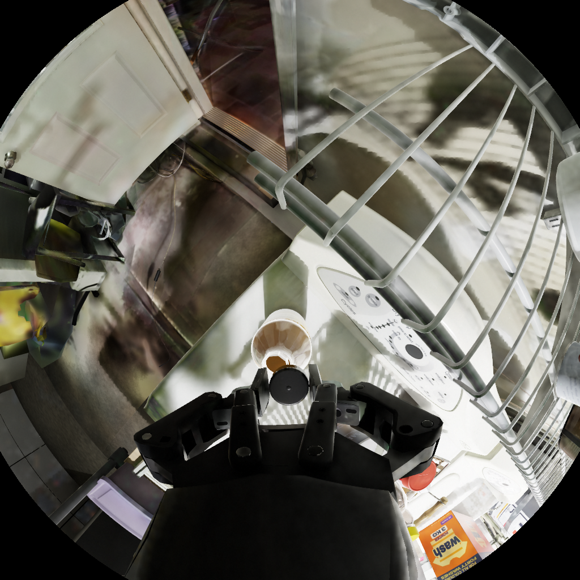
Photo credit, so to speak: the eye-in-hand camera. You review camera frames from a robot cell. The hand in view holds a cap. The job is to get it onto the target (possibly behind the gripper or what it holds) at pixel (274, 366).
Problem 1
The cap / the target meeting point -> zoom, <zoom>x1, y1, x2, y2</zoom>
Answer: <zoom>240, 310, 350, 420</zoom>
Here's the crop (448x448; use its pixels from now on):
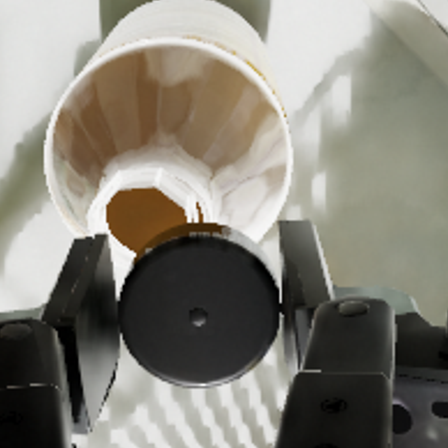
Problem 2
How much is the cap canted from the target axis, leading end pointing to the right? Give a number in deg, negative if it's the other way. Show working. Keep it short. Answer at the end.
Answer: Leading end at (200, 297)
10 mm back along its center line: (197, 311)
If it were straight, that would be at (198, 320)
The difference has a component of 2.5 px to the left
At about 5.59 px/mm, that's 2.5 / 5.59 = 0.4 mm
Its tail end leans asin(0.4 / 10) = 2° that way, so its leading end points to the right
Answer: 2
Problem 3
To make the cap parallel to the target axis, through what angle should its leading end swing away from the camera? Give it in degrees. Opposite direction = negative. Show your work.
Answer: Leading end at (200, 297)
10 mm back along its center line: (197, 311)
If it were straight, that would be at (198, 320)
The difference has a component of 7.8 px nearer to the camera
At about 4.85 px/mm, that's 7.8 / 4.85 = 1.6 mm
Its tail end leans asin(1.6 / 10) = 9° that way, so its leading end points further from the camera
Answer: -9
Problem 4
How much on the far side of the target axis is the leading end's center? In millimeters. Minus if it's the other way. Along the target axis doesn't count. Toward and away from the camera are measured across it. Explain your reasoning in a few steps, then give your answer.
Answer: Leading end at (200, 297), target at (141, 231)
Gap along the axis ≈ 27.3 mm
Pushed straight on, it lands at (205, 245)
Its miss has a component of 2.2 px further from the camera
Scale that way ≈ 4.18 px/mm
Offset = 2.2 / 4.18 = 0.5 mm
Answer: 0.5
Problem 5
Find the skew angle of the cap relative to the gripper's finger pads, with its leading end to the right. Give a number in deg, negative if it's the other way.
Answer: 1
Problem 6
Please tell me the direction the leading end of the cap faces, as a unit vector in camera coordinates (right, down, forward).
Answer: [0.05, 0.14, 0.99]
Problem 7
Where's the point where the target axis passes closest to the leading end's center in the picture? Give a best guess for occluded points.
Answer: (127, 281)
